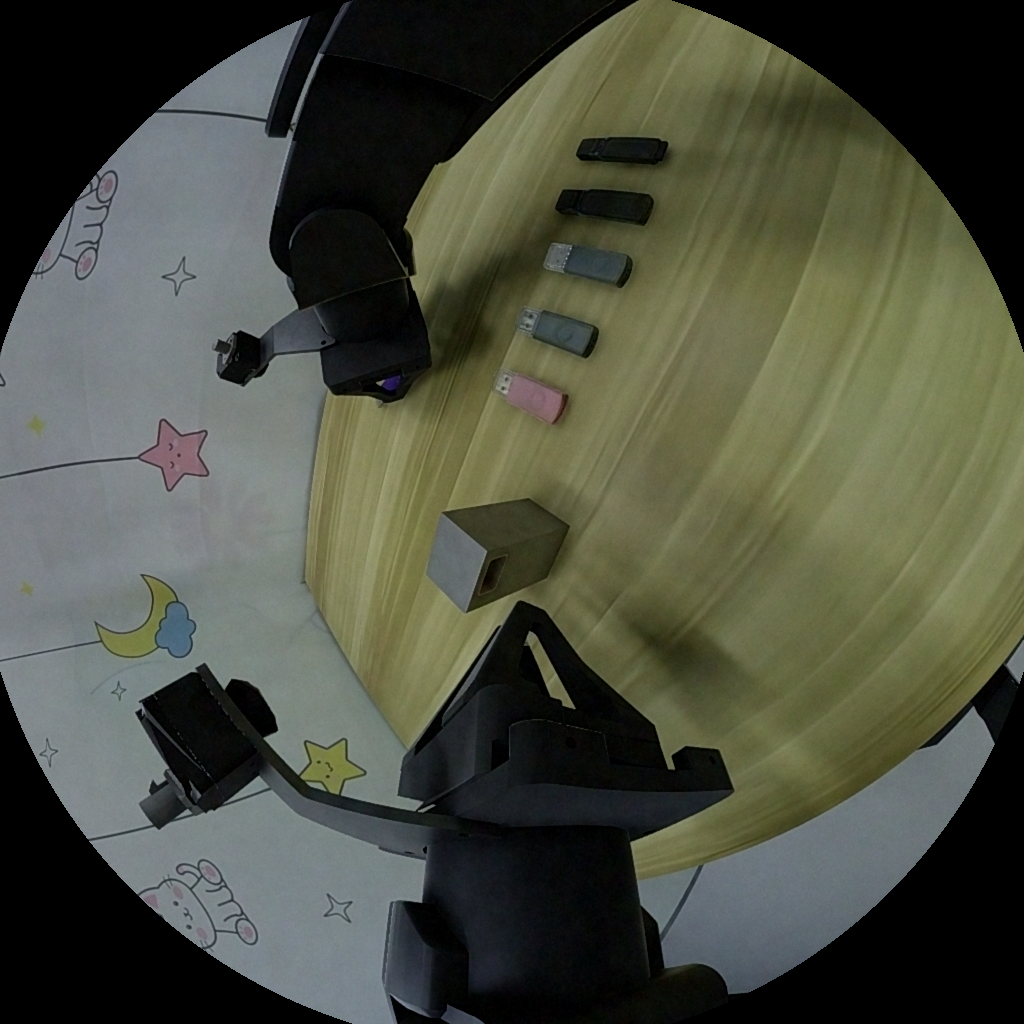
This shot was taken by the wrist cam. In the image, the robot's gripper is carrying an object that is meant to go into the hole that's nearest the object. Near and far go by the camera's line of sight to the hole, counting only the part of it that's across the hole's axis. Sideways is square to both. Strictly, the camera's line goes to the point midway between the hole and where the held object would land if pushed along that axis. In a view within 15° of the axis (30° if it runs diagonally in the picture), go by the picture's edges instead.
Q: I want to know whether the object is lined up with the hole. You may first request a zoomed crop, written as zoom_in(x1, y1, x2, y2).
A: zoom_in(420, 500, 560, 640)
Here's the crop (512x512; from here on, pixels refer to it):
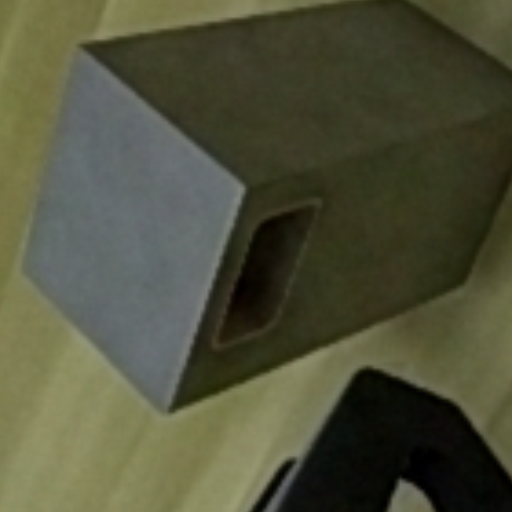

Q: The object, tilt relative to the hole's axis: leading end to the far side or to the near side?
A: far side

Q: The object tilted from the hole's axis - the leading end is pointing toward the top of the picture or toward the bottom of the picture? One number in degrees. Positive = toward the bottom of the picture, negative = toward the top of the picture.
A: -15

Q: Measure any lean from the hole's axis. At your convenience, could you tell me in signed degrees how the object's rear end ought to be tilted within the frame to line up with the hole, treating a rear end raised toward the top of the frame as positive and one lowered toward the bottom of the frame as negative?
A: +15°

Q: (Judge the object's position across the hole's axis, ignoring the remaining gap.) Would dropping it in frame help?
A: No

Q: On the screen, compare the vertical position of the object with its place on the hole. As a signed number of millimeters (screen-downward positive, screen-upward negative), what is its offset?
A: +5 mm

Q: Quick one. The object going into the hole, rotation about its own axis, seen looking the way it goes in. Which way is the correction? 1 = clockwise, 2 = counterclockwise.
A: 2

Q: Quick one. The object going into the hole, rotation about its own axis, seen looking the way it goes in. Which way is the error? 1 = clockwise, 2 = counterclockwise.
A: 1

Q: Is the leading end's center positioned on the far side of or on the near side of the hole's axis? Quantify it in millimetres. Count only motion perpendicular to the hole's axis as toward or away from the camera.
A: far side, 13 mm
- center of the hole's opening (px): (266, 275)
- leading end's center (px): (358, 403)
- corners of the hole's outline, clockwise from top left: (257, 221), (320, 201), (273, 323), (212, 347)
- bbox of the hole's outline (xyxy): [212, 201, 320, 347]
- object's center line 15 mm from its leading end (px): (413, 493)
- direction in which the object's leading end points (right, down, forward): [-0.44, -0.60, 0.67]
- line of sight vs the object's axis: 62°

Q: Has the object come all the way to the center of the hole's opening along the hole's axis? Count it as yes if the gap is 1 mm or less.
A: no
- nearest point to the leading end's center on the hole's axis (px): (355, 351)
